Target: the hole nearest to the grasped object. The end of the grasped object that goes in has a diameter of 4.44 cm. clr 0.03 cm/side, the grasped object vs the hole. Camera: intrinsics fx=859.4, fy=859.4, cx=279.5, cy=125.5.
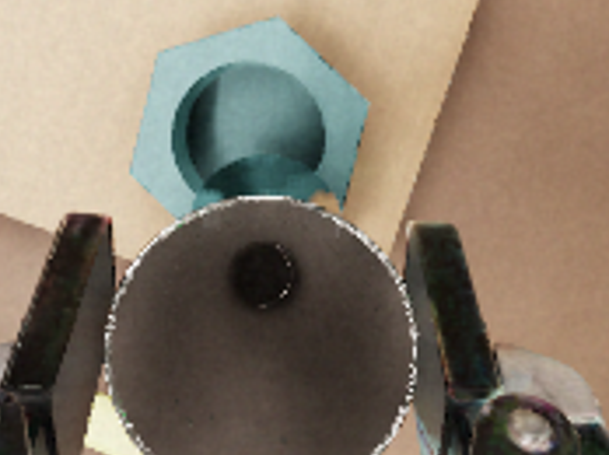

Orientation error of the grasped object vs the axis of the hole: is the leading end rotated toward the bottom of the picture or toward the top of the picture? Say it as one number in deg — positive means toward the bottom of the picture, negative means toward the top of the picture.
-1
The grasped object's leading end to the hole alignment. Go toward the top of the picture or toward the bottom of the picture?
up
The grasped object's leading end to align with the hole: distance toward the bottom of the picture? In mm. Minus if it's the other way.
-26.5
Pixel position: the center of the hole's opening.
[248, 138]
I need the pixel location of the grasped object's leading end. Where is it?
[265, 232]
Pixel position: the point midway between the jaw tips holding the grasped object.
[268, 262]
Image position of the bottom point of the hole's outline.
[248, 215]
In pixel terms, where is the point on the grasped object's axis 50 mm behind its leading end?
[264, 267]
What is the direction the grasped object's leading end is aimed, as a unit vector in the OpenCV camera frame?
[-0.01, -0.03, 1.00]
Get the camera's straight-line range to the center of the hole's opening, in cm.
25.0 cm
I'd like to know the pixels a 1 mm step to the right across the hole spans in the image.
3.4
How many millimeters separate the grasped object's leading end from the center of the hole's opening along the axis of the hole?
Hard to tell from nearly end-on: roughly 0 to 22 mm. A side view would settle it.
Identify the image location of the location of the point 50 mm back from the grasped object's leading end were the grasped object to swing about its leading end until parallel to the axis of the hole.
[248, 264]
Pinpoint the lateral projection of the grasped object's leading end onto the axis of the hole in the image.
[246, 139]
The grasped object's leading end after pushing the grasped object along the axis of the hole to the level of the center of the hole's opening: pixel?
[266, 229]
